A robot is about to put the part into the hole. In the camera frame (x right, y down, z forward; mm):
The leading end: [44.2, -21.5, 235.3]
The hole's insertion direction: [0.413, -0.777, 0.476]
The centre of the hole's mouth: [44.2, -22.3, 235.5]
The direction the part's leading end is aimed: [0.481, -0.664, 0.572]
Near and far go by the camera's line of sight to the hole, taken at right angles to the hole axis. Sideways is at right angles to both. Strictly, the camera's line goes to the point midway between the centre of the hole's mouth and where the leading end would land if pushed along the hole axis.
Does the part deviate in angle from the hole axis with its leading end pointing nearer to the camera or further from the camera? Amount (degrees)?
8° further

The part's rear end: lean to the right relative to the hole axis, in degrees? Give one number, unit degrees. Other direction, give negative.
-5

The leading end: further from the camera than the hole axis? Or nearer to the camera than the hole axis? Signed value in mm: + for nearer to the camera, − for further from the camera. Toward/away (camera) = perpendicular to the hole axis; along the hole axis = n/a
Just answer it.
-0.2
